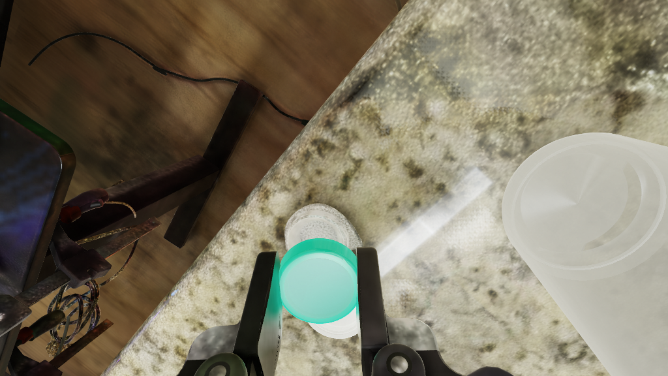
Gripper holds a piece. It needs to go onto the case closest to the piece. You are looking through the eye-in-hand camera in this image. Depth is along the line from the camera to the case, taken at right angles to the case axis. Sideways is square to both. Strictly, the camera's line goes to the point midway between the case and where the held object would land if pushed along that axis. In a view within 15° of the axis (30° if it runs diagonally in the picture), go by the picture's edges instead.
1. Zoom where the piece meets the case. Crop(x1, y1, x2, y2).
crop(240, 170, 400, 330)
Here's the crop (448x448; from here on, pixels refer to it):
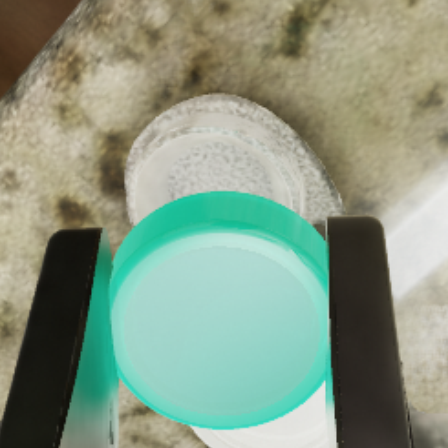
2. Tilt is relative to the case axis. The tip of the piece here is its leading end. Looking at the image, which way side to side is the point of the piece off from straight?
Left
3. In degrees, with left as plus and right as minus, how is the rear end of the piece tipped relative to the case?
-8.2°
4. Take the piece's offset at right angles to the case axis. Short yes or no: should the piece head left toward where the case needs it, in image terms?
Yes
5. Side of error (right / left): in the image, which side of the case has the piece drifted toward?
Right
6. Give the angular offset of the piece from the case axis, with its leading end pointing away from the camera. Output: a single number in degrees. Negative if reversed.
3.9
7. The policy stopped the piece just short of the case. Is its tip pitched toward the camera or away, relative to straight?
Its tip is pitched away from the camera.
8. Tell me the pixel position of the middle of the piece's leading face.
[225, 295]
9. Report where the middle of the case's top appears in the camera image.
[212, 207]
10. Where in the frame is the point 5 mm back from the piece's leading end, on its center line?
[223, 317]
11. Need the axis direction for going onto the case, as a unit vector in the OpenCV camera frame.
[0.17, -0.30, 0.94]
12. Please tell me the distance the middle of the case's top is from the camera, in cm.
14.9 cm
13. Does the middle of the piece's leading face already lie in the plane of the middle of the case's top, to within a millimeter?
No
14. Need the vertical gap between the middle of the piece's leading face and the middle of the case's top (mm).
22.4 mm
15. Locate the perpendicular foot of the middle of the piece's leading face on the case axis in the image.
[176, 284]
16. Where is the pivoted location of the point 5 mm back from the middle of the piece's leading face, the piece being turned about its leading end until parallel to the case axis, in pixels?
[217, 317]
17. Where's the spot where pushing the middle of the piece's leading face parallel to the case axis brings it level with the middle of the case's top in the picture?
[254, 217]
